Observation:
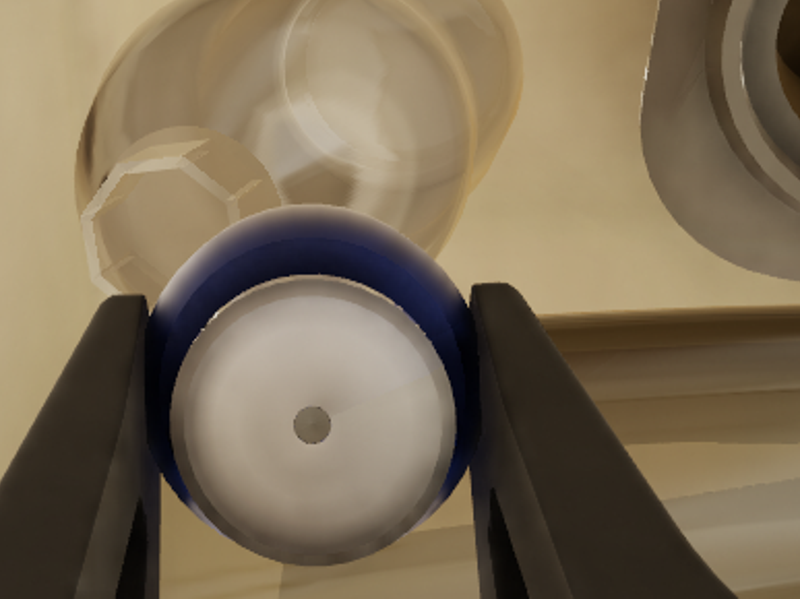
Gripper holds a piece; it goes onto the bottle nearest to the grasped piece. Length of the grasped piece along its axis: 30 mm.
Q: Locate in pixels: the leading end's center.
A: [310, 360]
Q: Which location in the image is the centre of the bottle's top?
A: [163, 240]
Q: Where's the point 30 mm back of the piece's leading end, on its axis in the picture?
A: [312, 425]
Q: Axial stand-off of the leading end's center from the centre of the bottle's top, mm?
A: 45 mm
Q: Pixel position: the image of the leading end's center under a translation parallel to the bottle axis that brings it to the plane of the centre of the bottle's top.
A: [391, 241]
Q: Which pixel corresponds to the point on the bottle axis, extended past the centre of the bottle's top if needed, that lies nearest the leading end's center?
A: [10, 353]
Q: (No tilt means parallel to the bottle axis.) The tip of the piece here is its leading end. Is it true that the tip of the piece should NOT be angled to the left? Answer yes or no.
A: yes
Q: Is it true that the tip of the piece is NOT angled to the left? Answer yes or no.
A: no
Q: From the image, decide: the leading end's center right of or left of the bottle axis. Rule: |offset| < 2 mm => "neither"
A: right
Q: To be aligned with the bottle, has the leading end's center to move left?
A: yes
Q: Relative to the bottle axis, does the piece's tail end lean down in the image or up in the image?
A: up
